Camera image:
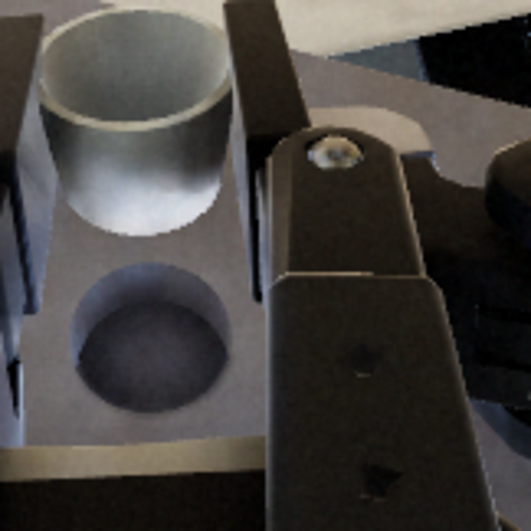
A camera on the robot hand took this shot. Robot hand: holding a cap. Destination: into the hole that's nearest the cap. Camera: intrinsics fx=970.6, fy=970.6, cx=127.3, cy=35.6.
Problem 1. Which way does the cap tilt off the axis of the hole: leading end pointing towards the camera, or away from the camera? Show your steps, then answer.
If it were straight, the cap would be seen about 37° from end-on
It's seen about 47° from end-on
Its tail end leans 47 - 37 = 10° away from the camera, so its leading end points towards the camera
Final answer: towards

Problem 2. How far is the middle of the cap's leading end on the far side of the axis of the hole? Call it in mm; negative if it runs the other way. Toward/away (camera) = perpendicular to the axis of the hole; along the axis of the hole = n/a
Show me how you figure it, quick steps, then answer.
Leading end at (142, 181), hole at (149, 333)
Gap along the axis ≈ 32.0 mm
Pushed straight in, it lands at (151, 300)
Its miss has a component of 32.5 px away from the camera
Scale that way ≈ 5.75 px/mm
Offset = 32.5 / 5.75 = 5.7 mm
Final answer: +5.7

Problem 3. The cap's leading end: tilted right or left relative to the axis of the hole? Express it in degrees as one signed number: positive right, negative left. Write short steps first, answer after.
Leading end at (142, 181)
20 mm back along its center line: (133, 63)
If it were straight, that would be at (134, 83)
The difference has a component of 0.1 px right
At about 8.06 px/mm, that's 0.1 / 8.06 = 0.0 mm
Its tail end leans asin(0.0 / 20) = 0° that way
Final answer: 0
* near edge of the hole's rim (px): (156, 413)
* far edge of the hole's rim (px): (144, 262)
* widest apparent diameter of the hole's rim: 162 px
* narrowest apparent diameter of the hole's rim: 150 px
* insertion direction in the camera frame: [0.06, 0.71, 0.71]
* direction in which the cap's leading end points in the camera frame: [0.06, 0.82, 0.56]
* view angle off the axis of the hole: 28°
